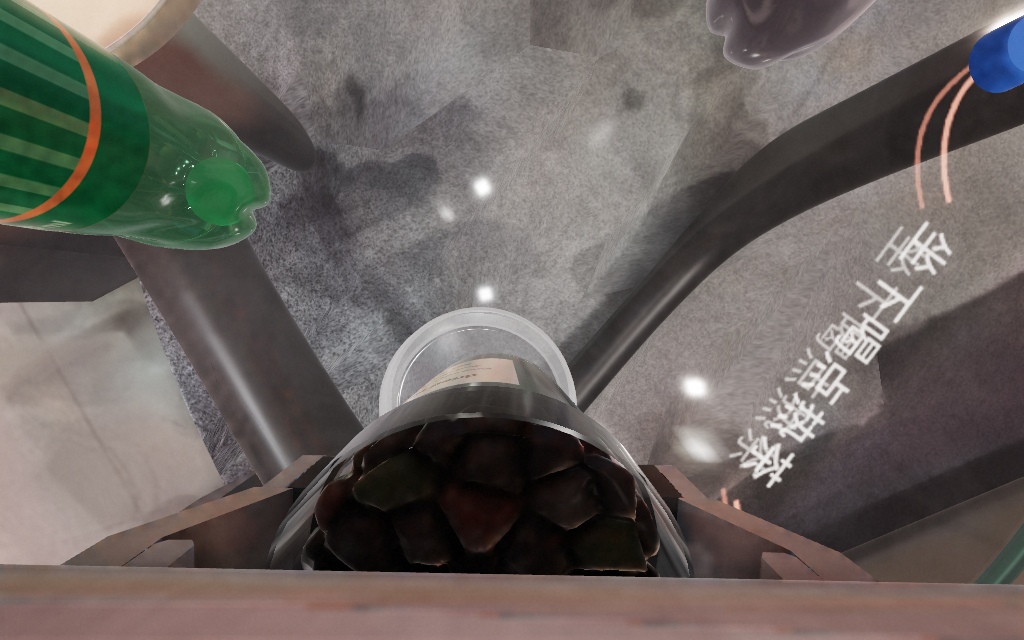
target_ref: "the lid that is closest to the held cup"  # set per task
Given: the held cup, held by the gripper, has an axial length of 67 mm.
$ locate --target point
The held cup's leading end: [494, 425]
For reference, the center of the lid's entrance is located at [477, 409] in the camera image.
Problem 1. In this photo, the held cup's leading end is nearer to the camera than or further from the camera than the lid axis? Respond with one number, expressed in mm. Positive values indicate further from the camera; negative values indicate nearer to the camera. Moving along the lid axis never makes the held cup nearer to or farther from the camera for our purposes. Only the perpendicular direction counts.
3
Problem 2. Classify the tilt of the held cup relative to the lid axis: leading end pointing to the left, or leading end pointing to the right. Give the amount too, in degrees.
Left, 2°
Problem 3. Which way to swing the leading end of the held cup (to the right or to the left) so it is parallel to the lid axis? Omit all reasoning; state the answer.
Right
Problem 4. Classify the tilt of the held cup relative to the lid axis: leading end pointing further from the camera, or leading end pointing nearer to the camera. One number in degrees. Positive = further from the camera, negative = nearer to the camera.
-4
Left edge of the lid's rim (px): [392, 393]
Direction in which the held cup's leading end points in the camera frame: [-0.02, -0.14, 0.99]
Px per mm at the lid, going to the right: 2.9
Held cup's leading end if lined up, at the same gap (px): [477, 412]
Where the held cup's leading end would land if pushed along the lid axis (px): [494, 422]
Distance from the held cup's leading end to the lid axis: 7 mm
